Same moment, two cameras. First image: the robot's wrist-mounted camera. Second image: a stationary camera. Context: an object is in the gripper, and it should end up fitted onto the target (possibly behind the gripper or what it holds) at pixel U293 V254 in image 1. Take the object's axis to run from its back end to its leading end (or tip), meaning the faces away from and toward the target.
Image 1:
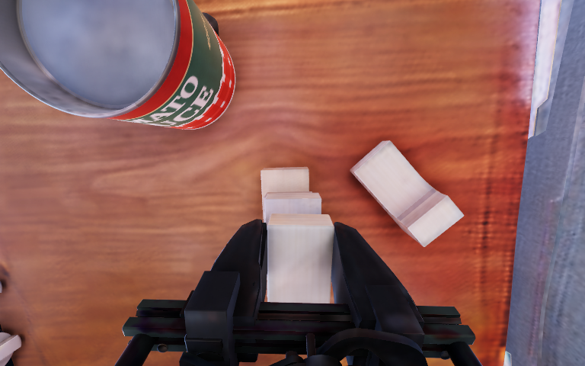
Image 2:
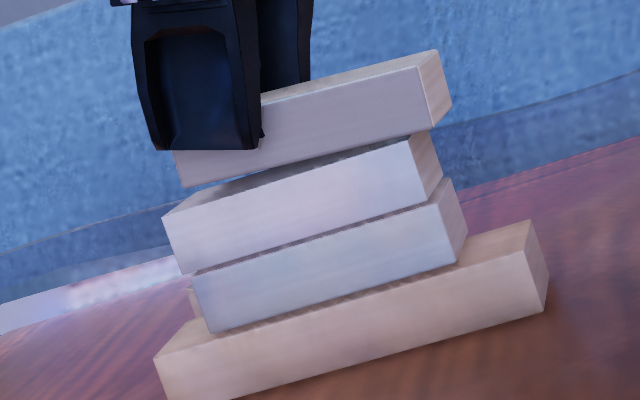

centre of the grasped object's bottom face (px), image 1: [298, 267]
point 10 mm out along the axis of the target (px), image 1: [293, 263]
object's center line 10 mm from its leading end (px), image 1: [299, 279]
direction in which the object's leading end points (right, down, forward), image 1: [0.01, -0.23, 0.97]
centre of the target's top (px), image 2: [294, 166]
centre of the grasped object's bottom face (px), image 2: [319, 148]
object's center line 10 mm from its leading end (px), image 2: [308, 107]
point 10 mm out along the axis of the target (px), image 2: [280, 126]
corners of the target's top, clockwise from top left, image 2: [158, 218], [194, 190], [425, 117], [408, 139]
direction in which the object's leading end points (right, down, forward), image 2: [0.27, 0.95, 0.16]
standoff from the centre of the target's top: 2.1 mm
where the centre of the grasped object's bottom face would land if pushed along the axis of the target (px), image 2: [322, 156]
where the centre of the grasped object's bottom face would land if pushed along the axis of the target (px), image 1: [298, 265]
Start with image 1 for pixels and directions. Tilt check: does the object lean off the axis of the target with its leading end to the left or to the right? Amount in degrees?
0 degrees
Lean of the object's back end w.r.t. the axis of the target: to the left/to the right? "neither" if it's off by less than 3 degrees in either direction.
neither
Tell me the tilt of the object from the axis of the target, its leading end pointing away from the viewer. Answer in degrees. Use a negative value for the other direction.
-4
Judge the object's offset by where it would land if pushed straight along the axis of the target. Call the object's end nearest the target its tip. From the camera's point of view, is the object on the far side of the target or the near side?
The far side
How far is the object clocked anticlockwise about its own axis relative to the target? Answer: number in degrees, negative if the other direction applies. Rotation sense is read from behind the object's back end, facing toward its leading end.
-2
